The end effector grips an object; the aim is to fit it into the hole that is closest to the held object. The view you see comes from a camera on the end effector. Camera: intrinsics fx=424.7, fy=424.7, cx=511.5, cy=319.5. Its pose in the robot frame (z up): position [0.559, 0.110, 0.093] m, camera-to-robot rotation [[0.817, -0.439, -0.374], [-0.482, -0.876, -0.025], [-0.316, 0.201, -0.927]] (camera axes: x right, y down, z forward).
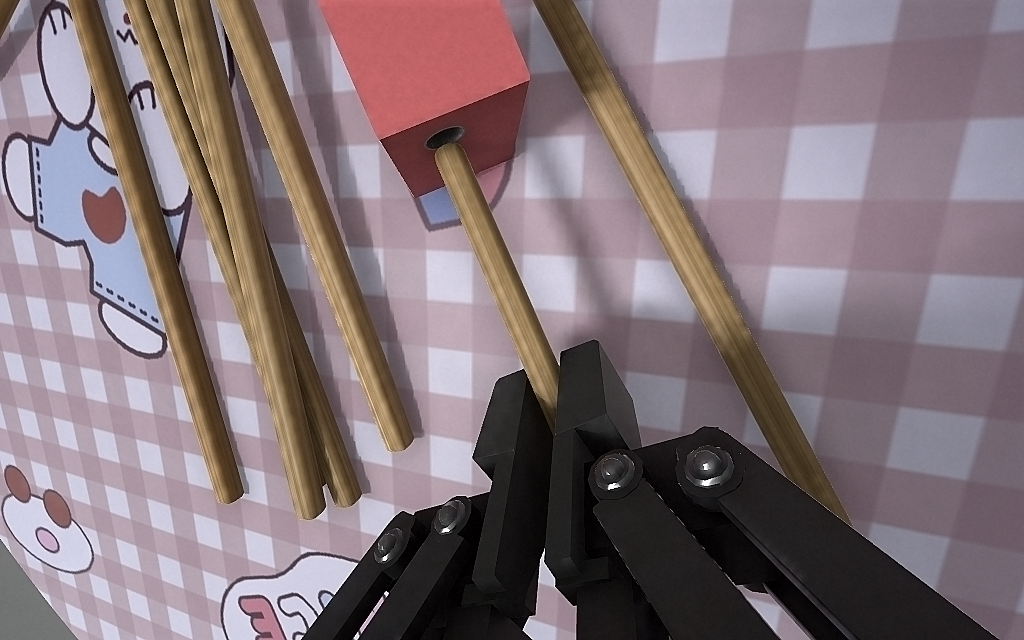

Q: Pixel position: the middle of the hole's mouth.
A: [445, 138]

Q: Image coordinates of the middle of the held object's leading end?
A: [446, 148]

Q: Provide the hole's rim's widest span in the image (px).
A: 40 px

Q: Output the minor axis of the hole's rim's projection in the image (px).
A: 16 px

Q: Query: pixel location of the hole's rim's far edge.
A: [447, 145]

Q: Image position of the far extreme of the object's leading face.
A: [448, 152]

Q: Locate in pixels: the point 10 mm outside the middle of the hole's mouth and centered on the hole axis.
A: [470, 197]

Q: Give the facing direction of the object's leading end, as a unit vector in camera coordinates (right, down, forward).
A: [-0.40, -0.91, -0.08]

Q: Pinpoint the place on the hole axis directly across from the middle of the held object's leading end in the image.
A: [445, 139]

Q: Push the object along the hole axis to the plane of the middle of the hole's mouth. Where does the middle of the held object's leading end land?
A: [445, 146]

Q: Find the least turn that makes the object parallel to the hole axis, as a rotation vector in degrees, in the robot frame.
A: [-1, 0, 0]

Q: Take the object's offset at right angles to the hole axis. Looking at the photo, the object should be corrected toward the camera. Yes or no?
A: Yes

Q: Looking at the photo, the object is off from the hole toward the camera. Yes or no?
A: No

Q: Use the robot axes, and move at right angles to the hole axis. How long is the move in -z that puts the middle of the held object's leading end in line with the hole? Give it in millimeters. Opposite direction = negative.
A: -3.0

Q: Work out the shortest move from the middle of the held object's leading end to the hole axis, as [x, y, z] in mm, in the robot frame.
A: [1.6, -0.2, 3.0]

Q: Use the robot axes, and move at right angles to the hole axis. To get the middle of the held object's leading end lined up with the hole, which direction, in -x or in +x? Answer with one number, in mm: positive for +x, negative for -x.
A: +1.6
